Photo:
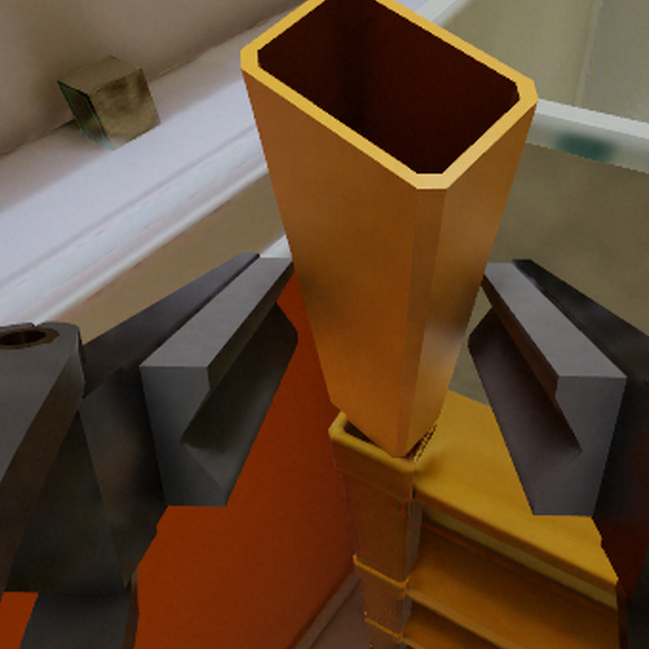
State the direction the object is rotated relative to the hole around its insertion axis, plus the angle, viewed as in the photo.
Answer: clockwise, 13°
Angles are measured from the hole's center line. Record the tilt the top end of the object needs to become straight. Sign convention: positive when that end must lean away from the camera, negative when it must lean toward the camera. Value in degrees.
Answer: 14°
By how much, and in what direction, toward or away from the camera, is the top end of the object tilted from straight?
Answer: 14° toward the camera
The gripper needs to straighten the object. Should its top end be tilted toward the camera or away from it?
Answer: away
